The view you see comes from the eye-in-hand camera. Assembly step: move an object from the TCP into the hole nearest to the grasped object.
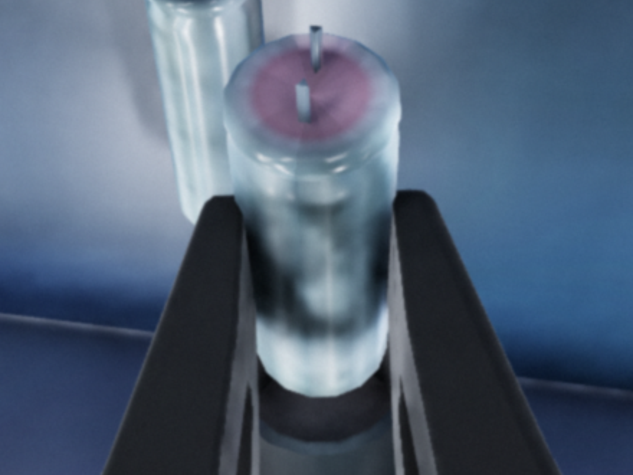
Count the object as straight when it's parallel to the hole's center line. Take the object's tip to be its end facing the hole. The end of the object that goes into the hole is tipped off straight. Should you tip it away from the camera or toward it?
toward
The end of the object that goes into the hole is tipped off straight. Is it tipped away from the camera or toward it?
away
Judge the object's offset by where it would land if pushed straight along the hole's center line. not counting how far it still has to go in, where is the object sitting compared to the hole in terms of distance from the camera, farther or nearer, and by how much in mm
farther, 2.1 mm
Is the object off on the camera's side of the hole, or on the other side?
the other side
